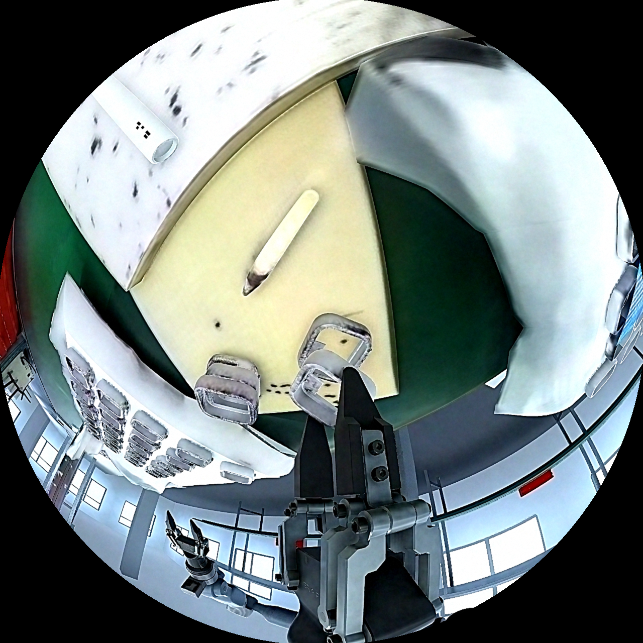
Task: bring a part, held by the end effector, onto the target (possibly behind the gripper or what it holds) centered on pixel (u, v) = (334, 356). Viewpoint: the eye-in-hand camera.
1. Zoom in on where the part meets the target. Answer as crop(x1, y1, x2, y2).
crop(270, 300, 410, 440)
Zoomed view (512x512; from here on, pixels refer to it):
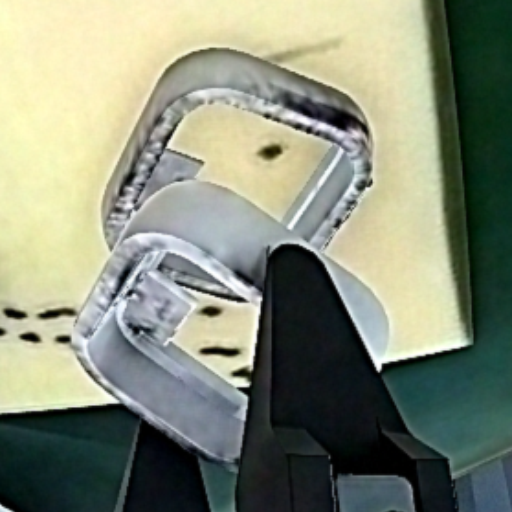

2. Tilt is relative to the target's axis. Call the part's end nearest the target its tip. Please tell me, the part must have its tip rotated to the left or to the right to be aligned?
To the left.

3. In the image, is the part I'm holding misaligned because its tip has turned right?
Yes

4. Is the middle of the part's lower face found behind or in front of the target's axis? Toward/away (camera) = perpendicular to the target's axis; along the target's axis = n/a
behind

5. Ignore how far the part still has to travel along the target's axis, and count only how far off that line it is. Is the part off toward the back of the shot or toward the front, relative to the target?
Toward the back

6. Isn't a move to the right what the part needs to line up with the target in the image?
Yes

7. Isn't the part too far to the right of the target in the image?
No

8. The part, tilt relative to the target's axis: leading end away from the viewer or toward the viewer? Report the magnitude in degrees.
3 degrees away

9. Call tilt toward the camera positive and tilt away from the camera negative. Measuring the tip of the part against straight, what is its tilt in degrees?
-3°

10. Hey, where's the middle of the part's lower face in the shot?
(232, 320)

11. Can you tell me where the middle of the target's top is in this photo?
(234, 207)

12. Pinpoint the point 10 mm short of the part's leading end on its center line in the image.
(203, 362)

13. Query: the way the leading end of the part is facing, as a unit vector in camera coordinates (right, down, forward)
[0.47, -0.46, 0.75]

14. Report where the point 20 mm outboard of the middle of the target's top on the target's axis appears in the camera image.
(237, 286)

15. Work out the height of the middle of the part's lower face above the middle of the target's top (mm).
26

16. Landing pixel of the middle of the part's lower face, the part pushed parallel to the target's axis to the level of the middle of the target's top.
(229, 215)
